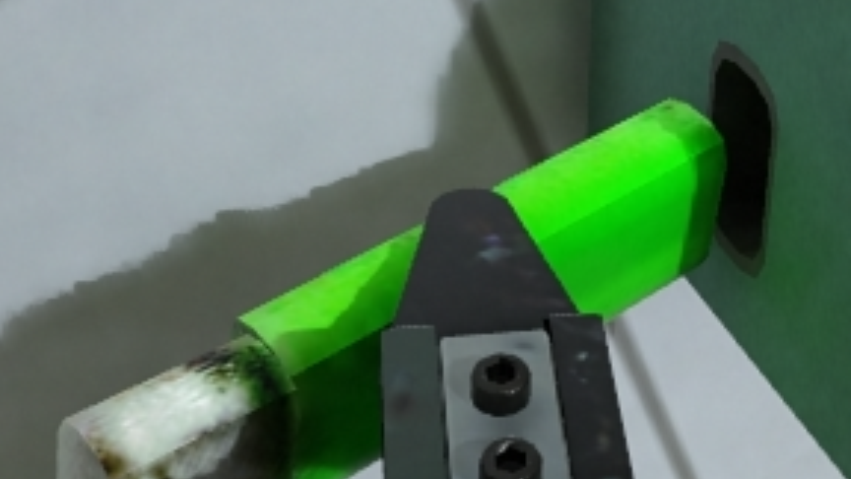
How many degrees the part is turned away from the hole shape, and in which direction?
8° clockwise

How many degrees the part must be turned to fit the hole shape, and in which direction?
8° counterclockwise

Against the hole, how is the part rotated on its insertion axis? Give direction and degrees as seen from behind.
Clockwise 8°

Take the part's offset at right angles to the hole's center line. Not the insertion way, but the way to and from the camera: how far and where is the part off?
5 mm too far from the camera

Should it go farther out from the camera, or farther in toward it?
Farther in toward the camera, 5 mm.

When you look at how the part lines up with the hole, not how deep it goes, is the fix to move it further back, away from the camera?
No

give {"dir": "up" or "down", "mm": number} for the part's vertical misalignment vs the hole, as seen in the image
{"dir": "down", "mm": 1}

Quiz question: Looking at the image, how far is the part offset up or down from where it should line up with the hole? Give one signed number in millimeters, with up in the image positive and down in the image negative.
-1 mm

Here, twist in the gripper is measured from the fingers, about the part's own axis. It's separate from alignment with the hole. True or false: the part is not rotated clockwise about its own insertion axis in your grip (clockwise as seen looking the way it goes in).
False

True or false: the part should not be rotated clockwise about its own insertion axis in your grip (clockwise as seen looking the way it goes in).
True

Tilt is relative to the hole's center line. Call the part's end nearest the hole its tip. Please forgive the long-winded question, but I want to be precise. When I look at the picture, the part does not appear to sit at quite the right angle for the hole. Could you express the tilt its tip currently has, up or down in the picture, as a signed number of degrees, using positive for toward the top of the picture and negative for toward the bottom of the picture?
+11°

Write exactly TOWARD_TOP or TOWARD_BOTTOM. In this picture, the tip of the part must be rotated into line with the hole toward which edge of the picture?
TOWARD_BOTTOM

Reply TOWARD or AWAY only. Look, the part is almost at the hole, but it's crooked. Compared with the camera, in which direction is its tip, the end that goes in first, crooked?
AWAY
